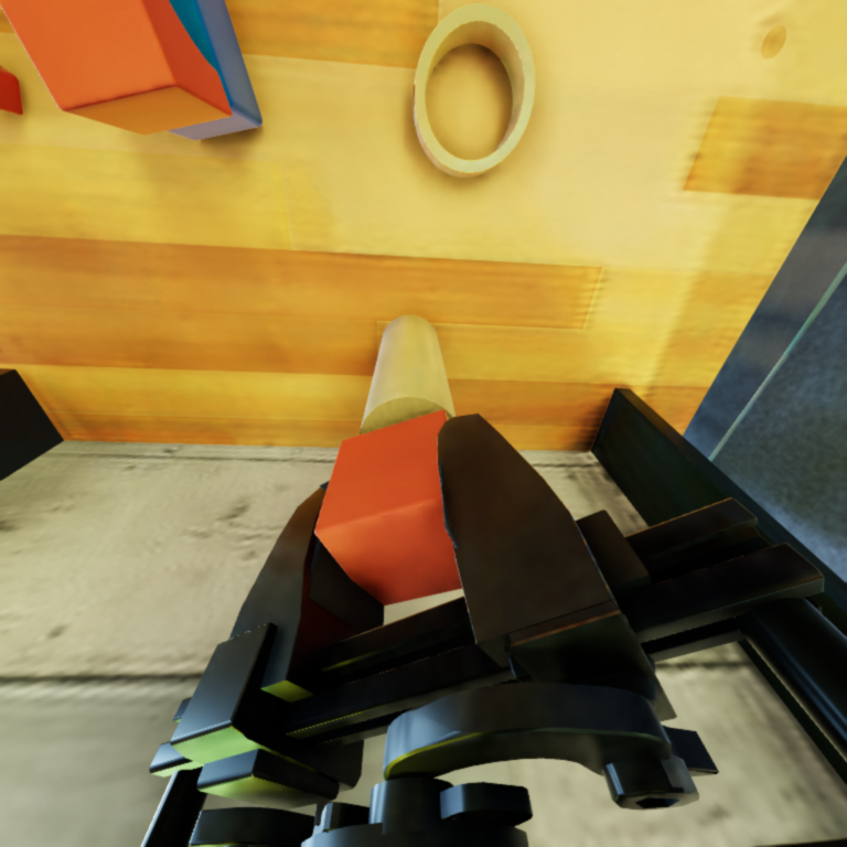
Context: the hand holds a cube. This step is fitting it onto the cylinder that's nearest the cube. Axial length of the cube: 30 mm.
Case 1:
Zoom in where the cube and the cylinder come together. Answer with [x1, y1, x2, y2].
[250, 370, 540, 660]
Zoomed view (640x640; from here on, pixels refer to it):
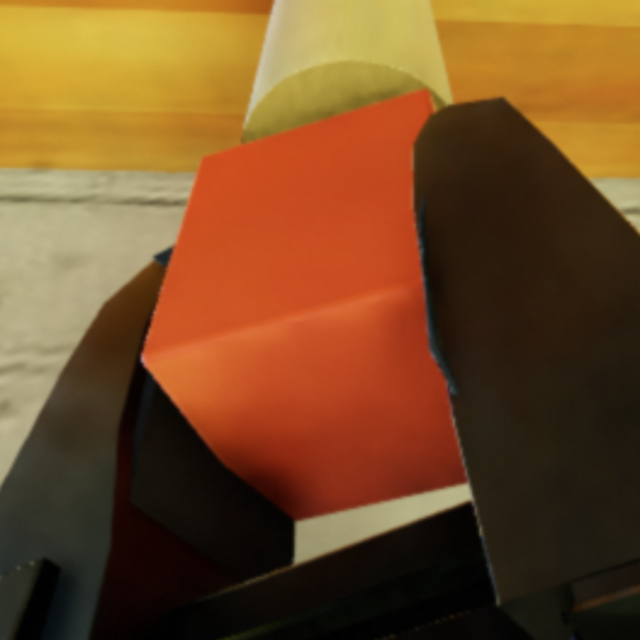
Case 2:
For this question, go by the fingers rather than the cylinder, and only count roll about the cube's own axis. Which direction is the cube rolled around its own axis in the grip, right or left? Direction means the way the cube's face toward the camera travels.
right
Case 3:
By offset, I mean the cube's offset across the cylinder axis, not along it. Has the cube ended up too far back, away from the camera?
Yes
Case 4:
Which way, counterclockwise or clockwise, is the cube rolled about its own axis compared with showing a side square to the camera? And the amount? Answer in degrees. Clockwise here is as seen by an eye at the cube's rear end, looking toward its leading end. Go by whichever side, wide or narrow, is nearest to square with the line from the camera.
counterclockwise, 20 degrees
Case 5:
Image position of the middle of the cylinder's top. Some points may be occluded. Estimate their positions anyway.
x=352, y=158
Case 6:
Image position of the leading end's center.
x=353, y=211
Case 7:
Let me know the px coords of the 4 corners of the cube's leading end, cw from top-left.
x=199, y=154, x=428, y=84, x=489, y=261, x=292, y=314
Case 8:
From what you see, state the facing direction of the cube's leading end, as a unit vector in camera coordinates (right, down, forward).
[-0.03, -0.53, 0.85]
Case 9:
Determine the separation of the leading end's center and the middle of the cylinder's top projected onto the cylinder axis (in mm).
5 mm
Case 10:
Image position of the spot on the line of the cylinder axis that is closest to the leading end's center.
x=352, y=179
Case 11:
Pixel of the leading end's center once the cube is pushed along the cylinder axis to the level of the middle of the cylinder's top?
x=353, y=188
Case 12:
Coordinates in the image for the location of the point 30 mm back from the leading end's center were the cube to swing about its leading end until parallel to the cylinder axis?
x=353, y=416
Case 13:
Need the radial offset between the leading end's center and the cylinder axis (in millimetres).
5 mm
